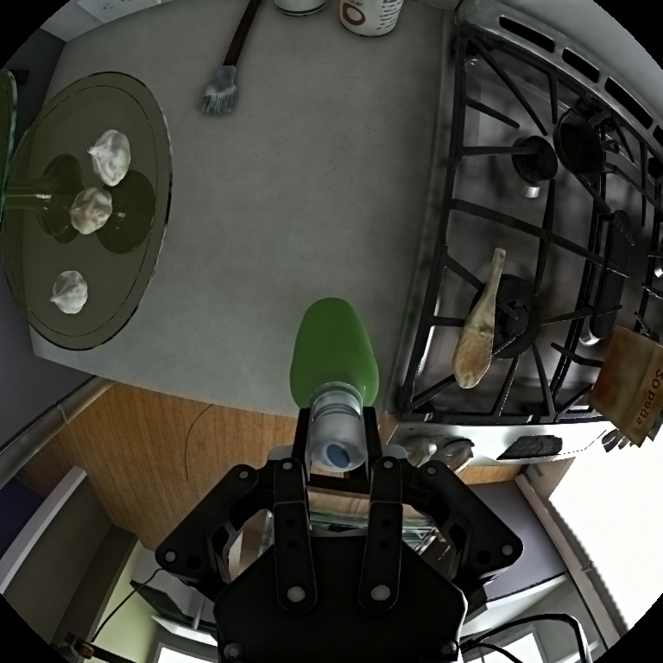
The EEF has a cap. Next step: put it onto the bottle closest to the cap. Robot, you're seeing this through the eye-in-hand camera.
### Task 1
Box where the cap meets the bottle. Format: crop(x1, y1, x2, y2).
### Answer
crop(290, 390, 390, 490)
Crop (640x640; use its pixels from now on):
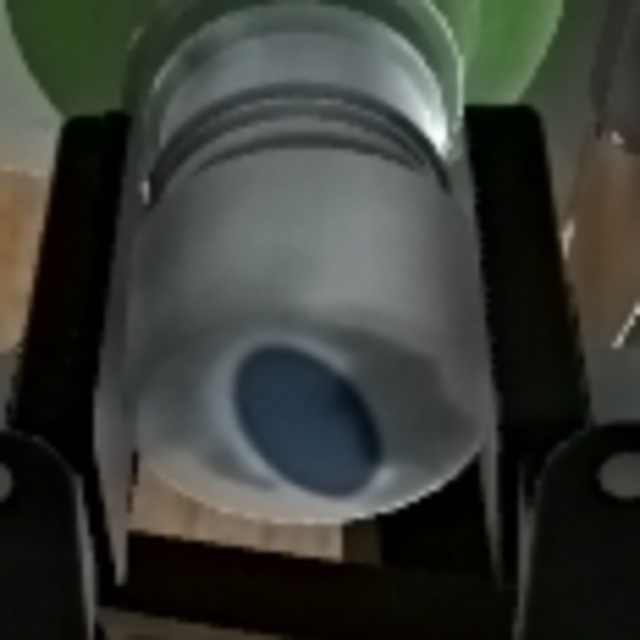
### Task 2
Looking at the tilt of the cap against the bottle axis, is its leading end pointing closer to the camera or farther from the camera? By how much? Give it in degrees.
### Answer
closer, 8°
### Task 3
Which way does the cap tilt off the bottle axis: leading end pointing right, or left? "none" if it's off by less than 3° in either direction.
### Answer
none
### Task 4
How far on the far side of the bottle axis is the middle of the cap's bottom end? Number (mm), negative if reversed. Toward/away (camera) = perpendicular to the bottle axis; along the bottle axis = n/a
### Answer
-0.7
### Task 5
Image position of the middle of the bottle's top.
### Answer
(301, 252)
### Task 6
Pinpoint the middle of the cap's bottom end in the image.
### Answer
(306, 272)
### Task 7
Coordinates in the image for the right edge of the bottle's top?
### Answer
(450, 244)
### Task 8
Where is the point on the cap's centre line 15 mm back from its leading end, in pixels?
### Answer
(307, 406)
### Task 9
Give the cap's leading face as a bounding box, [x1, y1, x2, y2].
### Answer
[130, 145, 481, 382]
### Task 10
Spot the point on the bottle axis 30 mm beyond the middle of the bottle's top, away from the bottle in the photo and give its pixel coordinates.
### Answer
(311, 492)
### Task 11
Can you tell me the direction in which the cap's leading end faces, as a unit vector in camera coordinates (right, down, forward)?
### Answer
[0.01, -0.45, 0.89]
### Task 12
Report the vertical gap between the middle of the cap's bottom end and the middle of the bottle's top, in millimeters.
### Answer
3.8 mm
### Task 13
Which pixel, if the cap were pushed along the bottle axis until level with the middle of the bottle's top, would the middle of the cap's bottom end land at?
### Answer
(305, 245)
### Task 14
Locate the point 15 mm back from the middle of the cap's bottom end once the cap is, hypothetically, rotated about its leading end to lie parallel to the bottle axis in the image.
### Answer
(311, 387)
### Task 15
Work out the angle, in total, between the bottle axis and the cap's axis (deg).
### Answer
9°
